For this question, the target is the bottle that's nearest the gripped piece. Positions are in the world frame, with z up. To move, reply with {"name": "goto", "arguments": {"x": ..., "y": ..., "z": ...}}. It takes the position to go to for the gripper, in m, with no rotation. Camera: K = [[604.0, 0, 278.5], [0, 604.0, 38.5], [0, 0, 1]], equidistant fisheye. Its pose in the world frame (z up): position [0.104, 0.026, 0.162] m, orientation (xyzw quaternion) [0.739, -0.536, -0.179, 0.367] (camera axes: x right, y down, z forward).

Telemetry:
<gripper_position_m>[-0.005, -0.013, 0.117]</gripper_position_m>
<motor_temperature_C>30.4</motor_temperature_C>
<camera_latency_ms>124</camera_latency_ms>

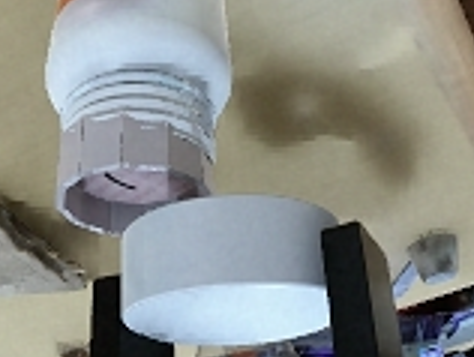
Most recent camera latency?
124 ms

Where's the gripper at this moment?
[-0.005, -0.013, 0.117]

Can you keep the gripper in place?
{"name": "goto", "arguments": {"x": -0.005, "y": -0.013, "z": 0.117}}
